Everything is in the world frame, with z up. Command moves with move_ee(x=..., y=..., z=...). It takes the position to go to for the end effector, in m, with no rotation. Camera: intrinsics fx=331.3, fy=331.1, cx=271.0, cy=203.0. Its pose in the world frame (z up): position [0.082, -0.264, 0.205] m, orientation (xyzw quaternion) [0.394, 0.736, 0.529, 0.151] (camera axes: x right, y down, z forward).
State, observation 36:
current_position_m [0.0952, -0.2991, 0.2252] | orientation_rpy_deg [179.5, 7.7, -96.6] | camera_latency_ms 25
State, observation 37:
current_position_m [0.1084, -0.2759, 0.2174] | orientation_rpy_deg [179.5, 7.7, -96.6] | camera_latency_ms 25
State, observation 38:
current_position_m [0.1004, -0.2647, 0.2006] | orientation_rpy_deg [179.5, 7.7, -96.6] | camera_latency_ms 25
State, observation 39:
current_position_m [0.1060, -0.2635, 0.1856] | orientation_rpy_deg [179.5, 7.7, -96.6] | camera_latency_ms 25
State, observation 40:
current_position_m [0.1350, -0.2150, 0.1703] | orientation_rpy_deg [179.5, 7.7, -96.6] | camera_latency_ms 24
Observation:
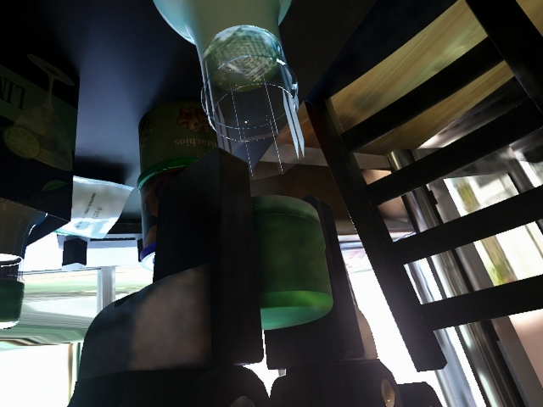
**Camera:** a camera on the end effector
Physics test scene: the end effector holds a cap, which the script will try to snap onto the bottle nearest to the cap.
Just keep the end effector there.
move_ee(x=0.1350, y=-0.2150, z=0.1703)
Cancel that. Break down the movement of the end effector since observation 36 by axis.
[0.0398, 0.0841, -0.0549]
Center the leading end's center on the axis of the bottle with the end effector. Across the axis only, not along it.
move_ee(x=0.1312, y=-0.2135, z=0.1703)
